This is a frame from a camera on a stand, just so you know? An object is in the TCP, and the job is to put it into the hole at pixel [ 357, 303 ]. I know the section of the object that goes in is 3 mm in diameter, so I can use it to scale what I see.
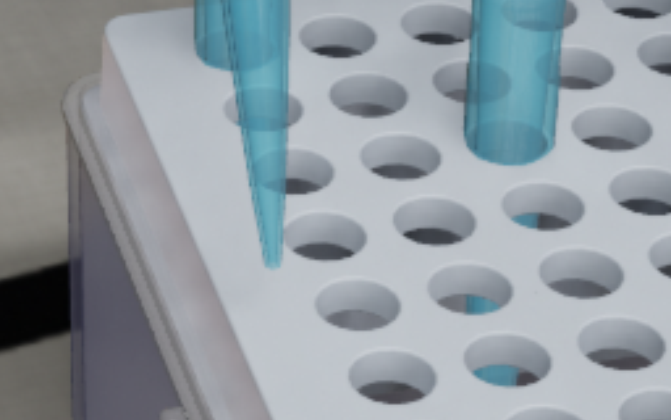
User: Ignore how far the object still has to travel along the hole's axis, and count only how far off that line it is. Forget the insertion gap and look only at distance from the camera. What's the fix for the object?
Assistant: Move it away from the camera.

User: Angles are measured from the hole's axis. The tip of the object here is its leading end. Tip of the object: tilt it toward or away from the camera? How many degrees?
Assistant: Toward, 2°

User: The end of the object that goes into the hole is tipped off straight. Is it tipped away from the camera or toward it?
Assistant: away

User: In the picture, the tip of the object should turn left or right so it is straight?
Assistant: left

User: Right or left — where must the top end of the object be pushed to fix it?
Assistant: It must be pushed to the right.

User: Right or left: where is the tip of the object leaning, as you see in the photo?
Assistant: right

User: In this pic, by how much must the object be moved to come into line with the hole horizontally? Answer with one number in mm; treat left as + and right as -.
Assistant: -7.7 mm

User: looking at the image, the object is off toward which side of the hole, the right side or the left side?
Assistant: the left side

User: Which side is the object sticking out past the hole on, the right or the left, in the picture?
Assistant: left
